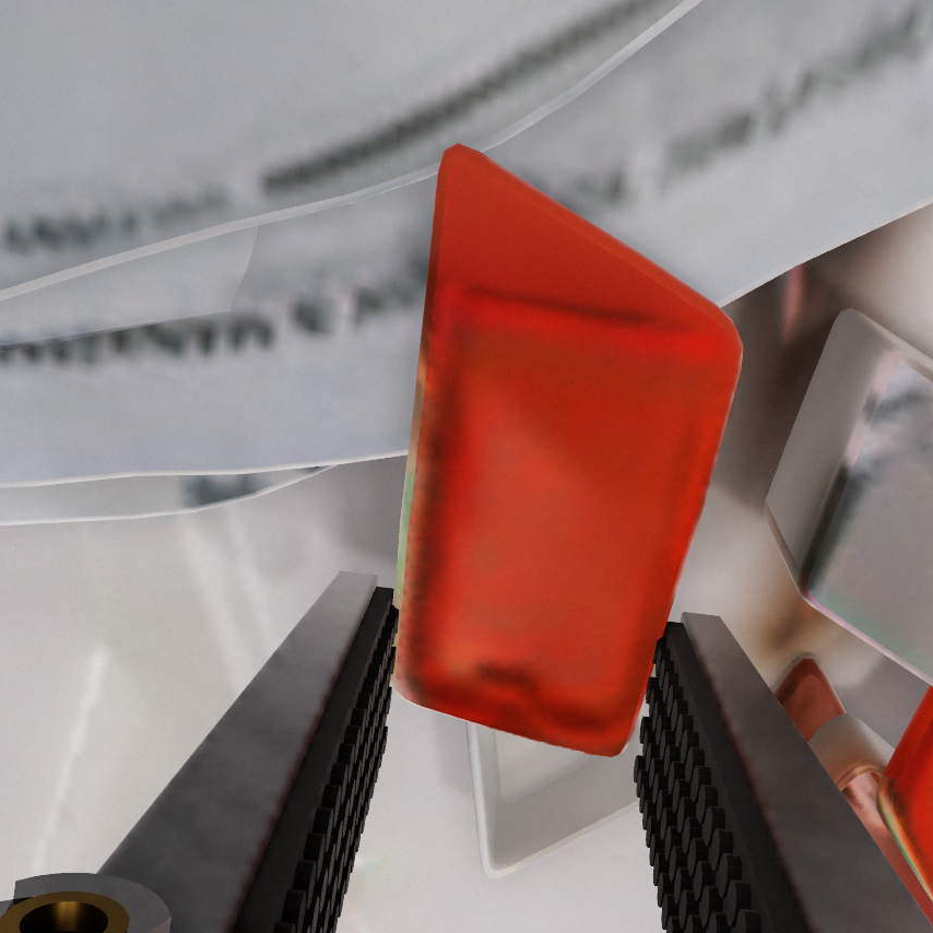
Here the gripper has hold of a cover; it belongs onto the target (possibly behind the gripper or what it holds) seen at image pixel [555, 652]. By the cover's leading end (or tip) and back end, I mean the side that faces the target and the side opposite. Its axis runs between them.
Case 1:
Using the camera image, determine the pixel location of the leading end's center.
(554, 481)

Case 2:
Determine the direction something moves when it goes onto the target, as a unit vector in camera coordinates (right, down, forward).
[0.03, -0.44, 0.90]

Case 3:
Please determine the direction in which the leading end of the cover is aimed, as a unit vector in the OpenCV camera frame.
[0.03, -0.54, 0.84]

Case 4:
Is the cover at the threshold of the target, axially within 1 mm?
no

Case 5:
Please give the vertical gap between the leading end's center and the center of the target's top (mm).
12.1 mm

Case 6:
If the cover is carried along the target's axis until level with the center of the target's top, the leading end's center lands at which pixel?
(555, 441)

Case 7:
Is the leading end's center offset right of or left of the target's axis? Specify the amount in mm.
left, 0.6 mm

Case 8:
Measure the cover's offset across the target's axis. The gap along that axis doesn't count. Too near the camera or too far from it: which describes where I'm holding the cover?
Too near the camera.

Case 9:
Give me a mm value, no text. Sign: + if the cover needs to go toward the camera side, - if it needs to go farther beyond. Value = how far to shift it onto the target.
-27.8

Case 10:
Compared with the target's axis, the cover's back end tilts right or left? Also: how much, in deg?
0°

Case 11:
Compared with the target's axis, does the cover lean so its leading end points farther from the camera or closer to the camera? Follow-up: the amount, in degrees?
closer, 7°

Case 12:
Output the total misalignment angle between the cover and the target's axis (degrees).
7°
